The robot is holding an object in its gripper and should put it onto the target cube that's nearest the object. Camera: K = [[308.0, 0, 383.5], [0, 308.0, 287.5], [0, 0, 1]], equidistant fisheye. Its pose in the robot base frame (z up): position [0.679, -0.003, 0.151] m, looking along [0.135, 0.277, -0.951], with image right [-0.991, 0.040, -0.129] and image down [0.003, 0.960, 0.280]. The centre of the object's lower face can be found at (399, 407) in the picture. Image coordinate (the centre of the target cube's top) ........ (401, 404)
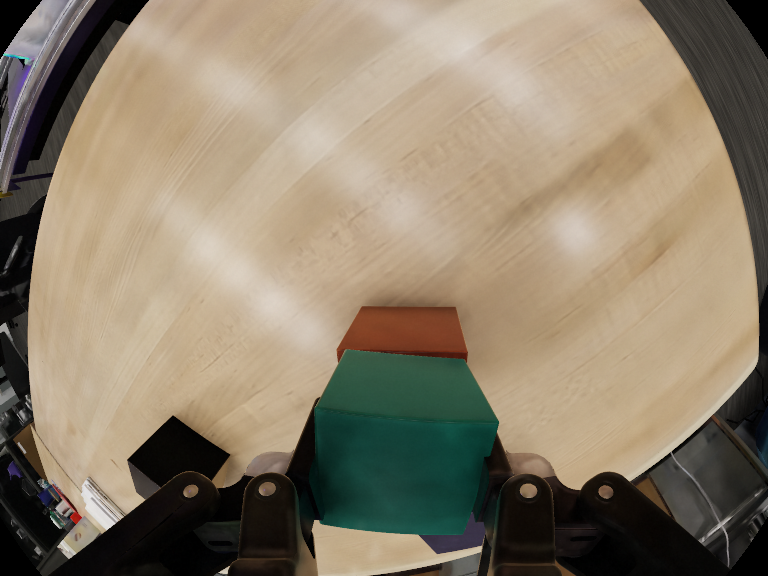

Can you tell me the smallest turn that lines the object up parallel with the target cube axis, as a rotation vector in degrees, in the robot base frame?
[-9, 4, 0]

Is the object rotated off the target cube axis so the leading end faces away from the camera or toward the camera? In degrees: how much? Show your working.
Leading end at (399, 407)
30 mm back along its center line: (398, 454)
If it were straight, that would be at (391, 464)
The difference has a component of 10.1 px toward the camera
At about 2.07 px/mm, that's 10.1 / 2.07 = 4.9 mm
Its tail end leans asin(4.9 / 30) = 9° that way, so its leading end points away from the camera
Answer: Away, 9 deg

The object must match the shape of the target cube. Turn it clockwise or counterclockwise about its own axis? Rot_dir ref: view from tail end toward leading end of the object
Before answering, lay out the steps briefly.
Across its leading end, its midline runs from (343, 401) to (456, 410)
Matched to the target cube, that would run from (343, 406) to (456, 405)
So it's rolled about 6° clockwise
Answer: Counterclockwise

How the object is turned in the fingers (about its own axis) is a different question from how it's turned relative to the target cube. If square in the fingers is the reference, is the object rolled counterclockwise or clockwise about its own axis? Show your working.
Across its leading end, its midline runs from (343, 401) to (456, 410)
Square in the fingers, that would run from (343, 406) to (456, 405)
So it's rolled about 6° clockwise
Answer: Clockwise

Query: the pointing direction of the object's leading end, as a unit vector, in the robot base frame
[0.08, 0.15, -0.98]

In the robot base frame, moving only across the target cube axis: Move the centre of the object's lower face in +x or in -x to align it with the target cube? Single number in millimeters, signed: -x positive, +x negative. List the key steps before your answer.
Move right ≈ 0.6 mm, along [-0.99, 0.12, 0.00]
Move away from the camera ≈ 2.6 mm, along [0.12, 0.99, 0.00]
x: 0.6 × -0.99 + 2.6 × 0.12 = -0.3 mm
Answer: 0.3

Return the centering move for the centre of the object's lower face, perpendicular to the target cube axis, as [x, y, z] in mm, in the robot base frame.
[-0.3, 2.7, 0.0]

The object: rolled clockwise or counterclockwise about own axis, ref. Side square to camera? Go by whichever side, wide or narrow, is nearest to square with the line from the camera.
Clockwise

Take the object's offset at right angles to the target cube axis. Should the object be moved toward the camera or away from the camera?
away from the camera

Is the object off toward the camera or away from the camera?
toward the camera

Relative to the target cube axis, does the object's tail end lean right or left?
Right

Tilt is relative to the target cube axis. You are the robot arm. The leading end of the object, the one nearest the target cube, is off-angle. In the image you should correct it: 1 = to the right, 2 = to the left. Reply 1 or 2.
1

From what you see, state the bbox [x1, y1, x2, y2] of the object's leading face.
[342, 348, 465, 454]

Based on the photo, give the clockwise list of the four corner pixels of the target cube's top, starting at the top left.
(335, 348), (468, 350), (458, 447), (348, 443)

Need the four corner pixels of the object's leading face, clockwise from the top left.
(345, 348), (465, 357), (447, 454), (342, 446)

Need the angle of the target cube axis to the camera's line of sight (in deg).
38 deg

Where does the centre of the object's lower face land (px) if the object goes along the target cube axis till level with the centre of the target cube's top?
(401, 399)
